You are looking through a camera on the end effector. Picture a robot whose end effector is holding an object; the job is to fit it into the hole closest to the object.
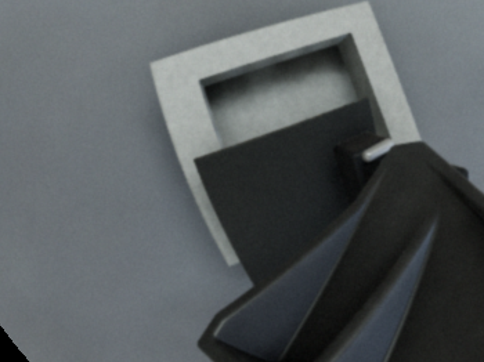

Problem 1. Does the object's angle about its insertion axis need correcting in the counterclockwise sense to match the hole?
Yes.

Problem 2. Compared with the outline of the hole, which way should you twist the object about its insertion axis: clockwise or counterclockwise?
Twist it counterclockwise.

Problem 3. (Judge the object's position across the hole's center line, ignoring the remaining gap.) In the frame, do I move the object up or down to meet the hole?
up

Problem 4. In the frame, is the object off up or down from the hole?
down

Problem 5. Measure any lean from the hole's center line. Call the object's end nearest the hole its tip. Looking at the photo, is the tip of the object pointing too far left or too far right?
It's pointing too far left.

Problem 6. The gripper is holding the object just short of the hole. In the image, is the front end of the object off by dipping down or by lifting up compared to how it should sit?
up

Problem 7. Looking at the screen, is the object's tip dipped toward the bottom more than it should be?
No

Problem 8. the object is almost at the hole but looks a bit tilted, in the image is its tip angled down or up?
its tip is angled up.
